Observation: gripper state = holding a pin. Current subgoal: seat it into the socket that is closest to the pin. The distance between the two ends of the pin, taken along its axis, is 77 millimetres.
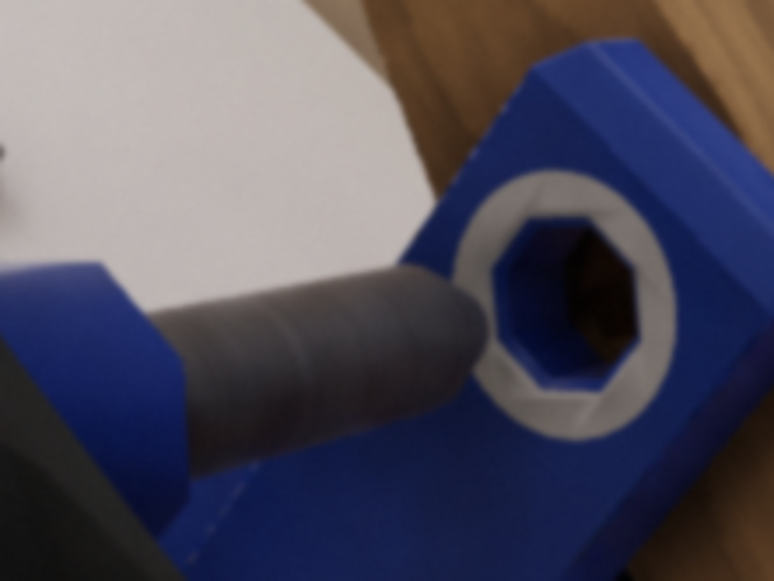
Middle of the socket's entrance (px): [561, 304]
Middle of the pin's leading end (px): [455, 328]
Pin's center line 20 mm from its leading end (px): [247, 377]
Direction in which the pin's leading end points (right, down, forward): [0.54, -0.03, 0.84]
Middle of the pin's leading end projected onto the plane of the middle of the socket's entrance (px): [508, 315]
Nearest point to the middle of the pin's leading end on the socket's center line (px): [508, 317]
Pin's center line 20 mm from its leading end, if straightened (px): [206, 386]

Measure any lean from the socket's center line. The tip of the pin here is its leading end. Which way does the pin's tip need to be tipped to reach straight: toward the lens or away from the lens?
Toward the lens, by 8°.

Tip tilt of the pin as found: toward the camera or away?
As found, the tip is tilted 8° away from the camera.

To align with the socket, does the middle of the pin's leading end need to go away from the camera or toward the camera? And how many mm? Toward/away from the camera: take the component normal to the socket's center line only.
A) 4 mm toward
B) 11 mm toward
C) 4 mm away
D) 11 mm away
A

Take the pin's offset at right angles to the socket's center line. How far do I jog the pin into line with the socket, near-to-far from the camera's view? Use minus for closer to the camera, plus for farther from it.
-4 mm
